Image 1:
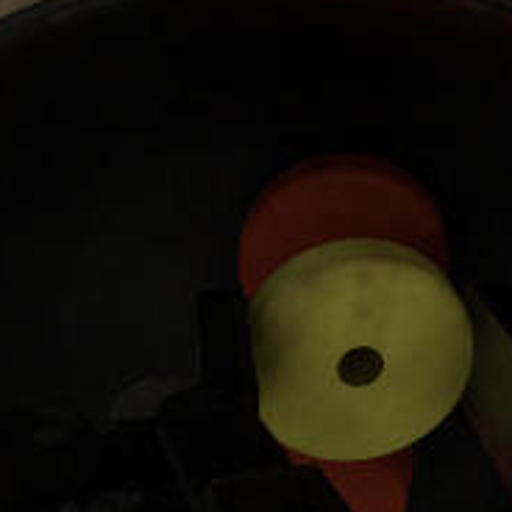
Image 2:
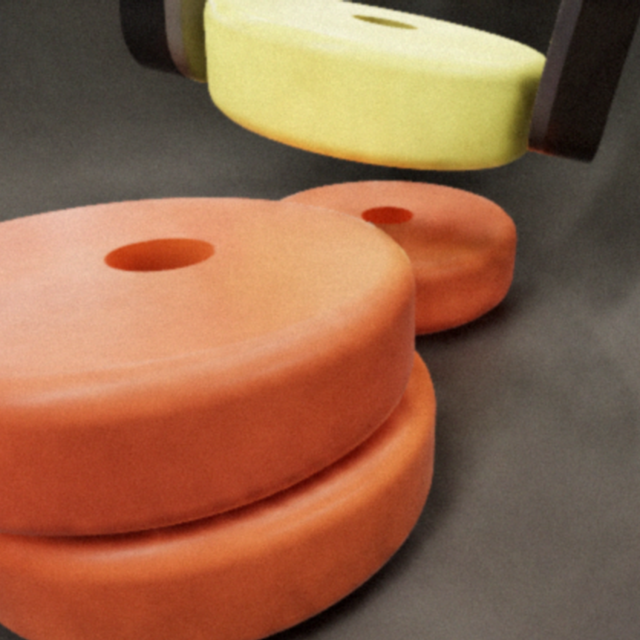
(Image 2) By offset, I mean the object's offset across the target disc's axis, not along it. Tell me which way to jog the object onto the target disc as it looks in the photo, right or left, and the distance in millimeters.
Right, 1.3 millimeters
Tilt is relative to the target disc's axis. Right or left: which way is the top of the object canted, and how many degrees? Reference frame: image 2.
Right, 7 degrees
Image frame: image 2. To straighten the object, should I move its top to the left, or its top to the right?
Top to the left
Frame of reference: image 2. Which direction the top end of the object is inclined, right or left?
It is inclined to the right.
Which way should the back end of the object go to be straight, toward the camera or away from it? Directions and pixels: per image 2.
Away from the camera, by 3°.
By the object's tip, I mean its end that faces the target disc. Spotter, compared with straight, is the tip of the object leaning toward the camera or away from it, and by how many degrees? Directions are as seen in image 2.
Away from the camera, 3°
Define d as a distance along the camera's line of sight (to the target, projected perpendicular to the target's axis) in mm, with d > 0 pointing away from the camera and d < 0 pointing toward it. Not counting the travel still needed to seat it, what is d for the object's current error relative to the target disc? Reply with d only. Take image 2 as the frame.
-6.6
